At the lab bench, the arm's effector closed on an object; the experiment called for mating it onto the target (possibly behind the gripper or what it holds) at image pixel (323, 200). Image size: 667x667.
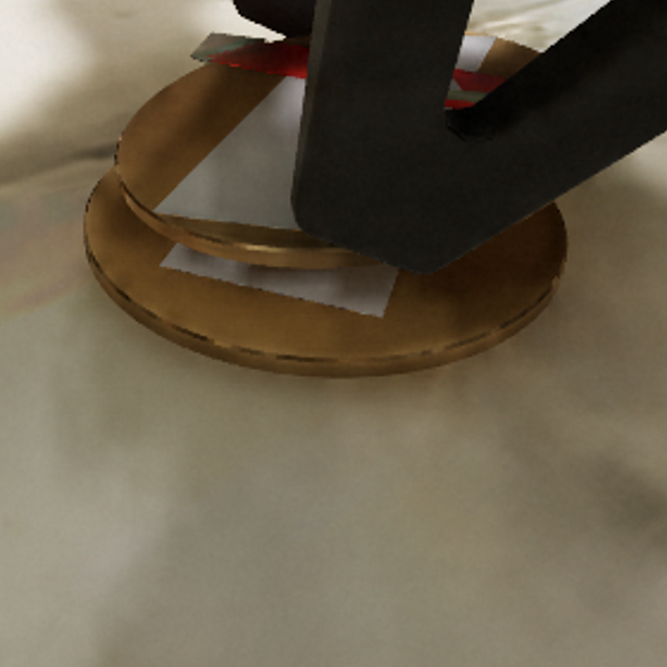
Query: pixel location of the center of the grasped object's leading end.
(349,126)

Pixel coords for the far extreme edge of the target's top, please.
(330,103)

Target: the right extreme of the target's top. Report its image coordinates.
(564,213)

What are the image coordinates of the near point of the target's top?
(312,359)

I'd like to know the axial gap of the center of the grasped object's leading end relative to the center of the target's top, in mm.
7.3 mm

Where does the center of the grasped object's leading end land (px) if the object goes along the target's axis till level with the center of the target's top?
(346,179)

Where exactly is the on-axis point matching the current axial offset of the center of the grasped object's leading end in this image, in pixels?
(326,145)

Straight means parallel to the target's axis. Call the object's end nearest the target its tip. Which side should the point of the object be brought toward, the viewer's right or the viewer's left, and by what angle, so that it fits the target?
The viewer's left, 8°

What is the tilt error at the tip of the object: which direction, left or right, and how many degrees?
Right, 8°

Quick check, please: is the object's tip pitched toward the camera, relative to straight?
No

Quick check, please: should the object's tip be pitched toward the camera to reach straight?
Yes

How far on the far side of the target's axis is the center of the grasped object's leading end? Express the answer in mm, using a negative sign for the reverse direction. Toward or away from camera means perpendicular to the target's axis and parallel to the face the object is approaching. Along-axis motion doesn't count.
+5.3

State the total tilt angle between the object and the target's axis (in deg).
9 degrees
